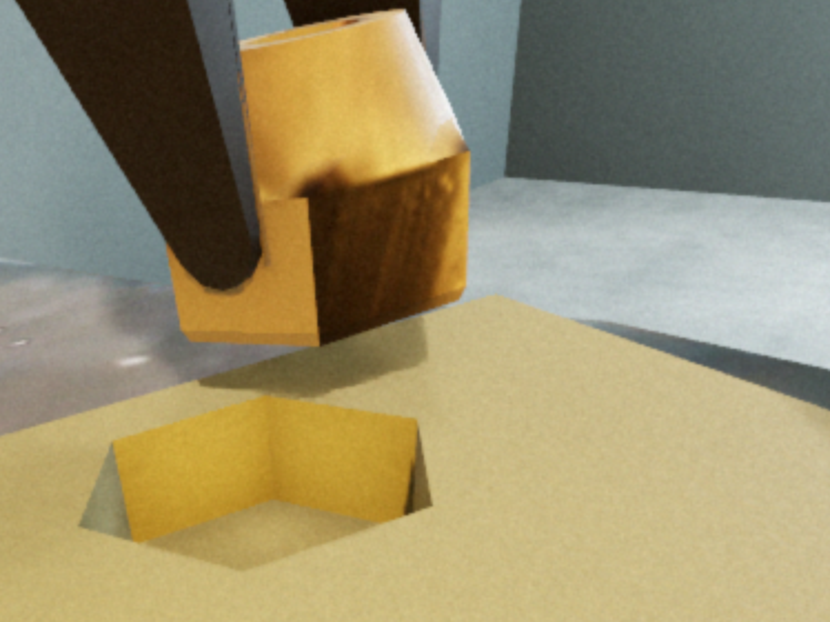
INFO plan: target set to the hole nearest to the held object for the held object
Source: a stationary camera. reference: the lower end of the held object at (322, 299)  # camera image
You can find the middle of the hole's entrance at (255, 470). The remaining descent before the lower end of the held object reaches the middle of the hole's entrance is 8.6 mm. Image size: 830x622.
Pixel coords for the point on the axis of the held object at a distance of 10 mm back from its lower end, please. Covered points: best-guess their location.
(311, 165)
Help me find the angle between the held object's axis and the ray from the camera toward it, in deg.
76
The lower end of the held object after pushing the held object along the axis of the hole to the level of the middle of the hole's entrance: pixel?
(325, 398)
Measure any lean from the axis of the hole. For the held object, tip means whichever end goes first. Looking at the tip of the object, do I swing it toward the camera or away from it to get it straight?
Away
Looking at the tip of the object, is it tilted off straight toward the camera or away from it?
Toward
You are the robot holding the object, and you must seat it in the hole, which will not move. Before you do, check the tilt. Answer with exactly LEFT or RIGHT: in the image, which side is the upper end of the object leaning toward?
LEFT
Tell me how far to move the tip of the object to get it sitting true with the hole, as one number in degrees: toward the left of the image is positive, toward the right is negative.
3°
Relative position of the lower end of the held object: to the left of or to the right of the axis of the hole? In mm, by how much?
6.8 mm right
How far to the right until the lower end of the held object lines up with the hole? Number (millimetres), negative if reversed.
-6.8
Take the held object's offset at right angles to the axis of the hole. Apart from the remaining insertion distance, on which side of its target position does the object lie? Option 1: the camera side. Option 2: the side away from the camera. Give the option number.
2
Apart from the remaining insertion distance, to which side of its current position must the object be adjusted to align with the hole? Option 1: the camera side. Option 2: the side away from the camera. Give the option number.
1
